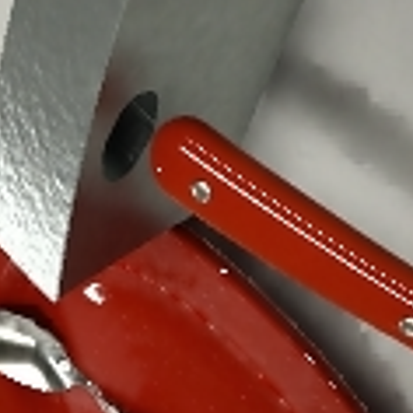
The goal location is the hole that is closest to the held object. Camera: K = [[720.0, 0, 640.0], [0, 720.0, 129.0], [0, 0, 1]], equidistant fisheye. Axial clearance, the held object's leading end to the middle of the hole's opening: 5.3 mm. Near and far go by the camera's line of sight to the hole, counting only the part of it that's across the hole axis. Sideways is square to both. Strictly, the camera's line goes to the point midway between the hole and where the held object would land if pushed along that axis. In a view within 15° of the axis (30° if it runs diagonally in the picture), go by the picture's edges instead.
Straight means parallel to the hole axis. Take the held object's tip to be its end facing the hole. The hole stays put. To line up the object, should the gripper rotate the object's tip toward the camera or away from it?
Rotate the tip 4° away from the camera.
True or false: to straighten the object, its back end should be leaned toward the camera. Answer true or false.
true
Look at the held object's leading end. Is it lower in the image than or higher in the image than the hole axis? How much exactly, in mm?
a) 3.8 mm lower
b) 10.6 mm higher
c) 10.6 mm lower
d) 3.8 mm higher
d
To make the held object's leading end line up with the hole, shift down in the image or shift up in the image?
down
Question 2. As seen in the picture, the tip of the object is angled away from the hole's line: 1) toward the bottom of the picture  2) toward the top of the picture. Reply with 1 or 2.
1
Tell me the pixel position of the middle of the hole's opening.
(130, 137)
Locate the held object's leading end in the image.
(155, 136)
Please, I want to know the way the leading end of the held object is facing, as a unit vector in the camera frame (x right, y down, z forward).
[-0.83, -0.53, -0.16]
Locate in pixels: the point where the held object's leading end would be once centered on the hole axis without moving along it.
(146, 151)
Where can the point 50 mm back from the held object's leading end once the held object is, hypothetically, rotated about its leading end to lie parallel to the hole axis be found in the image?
(337, 279)
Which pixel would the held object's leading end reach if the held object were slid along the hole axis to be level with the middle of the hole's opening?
(139, 122)
